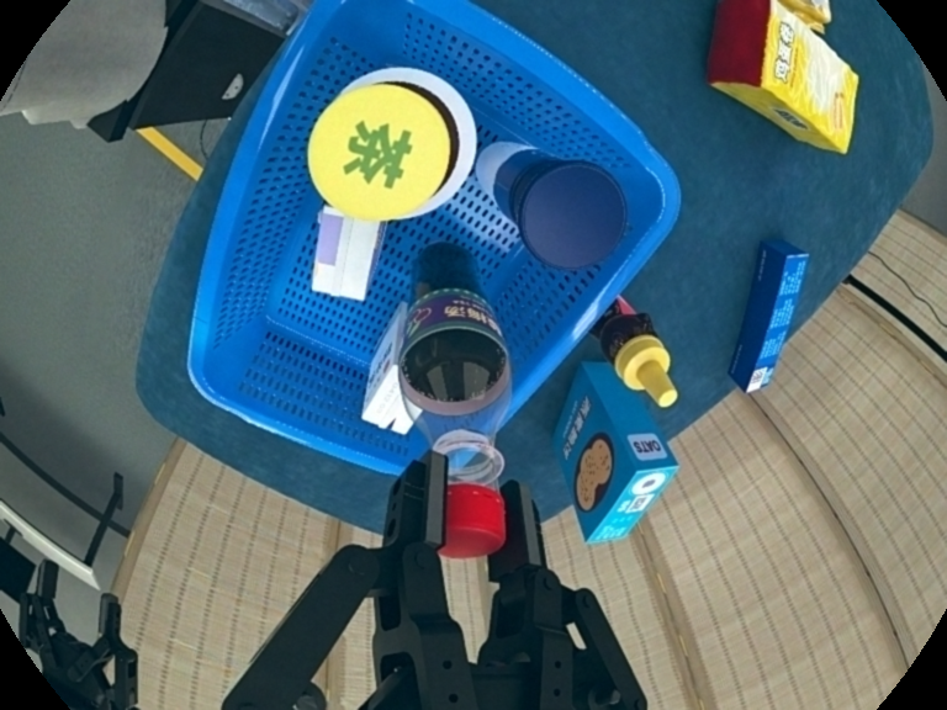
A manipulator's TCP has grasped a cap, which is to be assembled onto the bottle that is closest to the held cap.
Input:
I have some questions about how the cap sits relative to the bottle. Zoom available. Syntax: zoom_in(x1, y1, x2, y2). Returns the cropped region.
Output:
zoom_in(390, 470, 530, 610)
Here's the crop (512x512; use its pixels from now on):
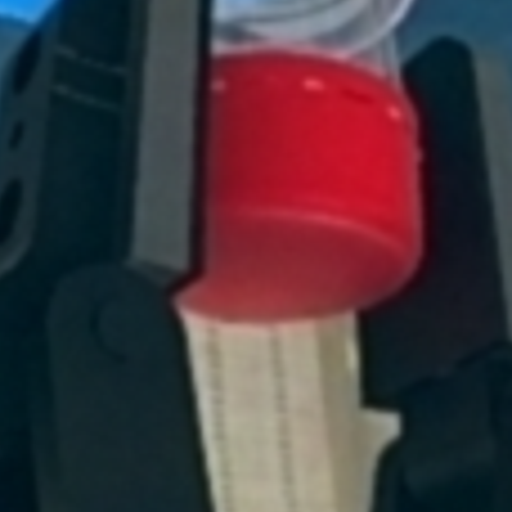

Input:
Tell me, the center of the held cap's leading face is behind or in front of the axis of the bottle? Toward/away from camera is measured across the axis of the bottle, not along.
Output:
In front

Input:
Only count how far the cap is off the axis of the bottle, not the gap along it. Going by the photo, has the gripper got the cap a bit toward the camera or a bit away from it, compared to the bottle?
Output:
A bit toward the camera, 3 mm.

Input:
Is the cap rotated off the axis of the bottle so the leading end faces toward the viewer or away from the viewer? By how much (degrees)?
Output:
0°

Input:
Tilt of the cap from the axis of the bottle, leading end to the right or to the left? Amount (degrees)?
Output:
Right, 5°

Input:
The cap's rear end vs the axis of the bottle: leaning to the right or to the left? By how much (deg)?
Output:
Left, 5°
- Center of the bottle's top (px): [289, 114]
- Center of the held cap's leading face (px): [269, 129]
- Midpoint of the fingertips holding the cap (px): [286, 84]
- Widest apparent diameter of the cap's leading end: 293 px
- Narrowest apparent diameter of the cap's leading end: 146 px
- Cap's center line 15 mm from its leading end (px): [268, 256]
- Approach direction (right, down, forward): [-0.11, -0.58, 0.81]
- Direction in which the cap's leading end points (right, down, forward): [-0.01, -0.59, 0.81]
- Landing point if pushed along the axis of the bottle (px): [266, 101]
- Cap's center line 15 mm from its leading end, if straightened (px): [283, 254]
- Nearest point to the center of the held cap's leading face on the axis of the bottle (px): [292, 142]
